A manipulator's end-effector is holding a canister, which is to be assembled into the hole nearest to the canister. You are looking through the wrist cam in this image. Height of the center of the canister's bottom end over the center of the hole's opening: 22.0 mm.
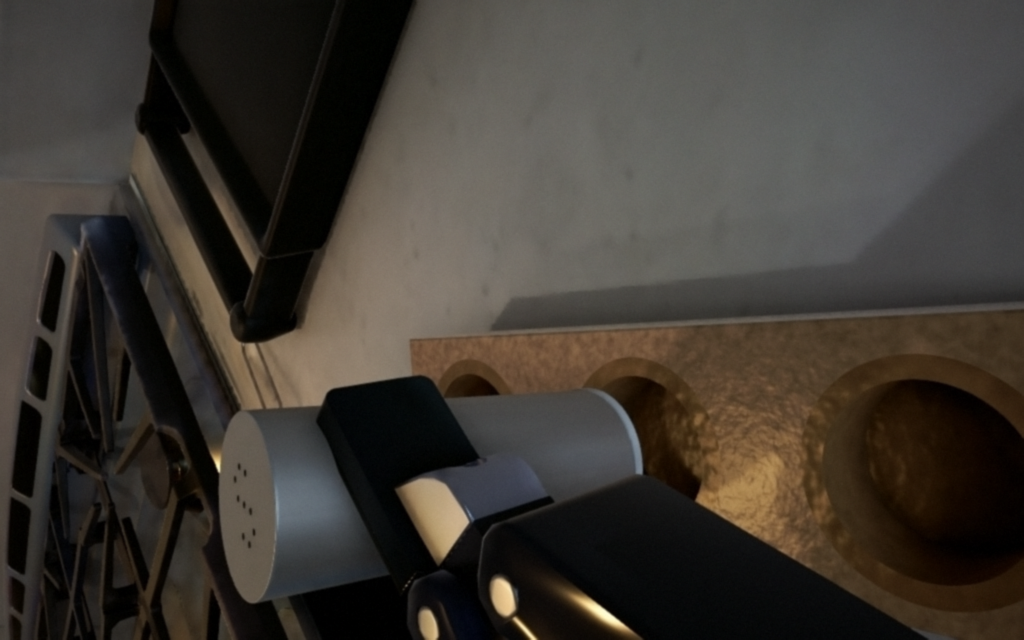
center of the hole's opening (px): [638, 450]
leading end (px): [592, 458]
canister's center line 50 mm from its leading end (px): [400, 485]
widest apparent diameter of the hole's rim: 154 px
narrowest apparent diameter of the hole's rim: 114 px
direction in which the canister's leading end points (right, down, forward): [0.80, 0.01, 0.60]
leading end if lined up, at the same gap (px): [580, 468]
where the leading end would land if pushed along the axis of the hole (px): [650, 441]
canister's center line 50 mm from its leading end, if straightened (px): [413, 509]
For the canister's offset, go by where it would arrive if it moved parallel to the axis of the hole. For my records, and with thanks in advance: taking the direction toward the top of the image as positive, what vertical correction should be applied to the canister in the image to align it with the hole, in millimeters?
-1.4 mm
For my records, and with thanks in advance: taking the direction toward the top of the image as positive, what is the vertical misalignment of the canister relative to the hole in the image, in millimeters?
+1.4 mm
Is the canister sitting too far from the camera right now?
No
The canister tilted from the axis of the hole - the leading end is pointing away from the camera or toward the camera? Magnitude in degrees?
toward, 3°
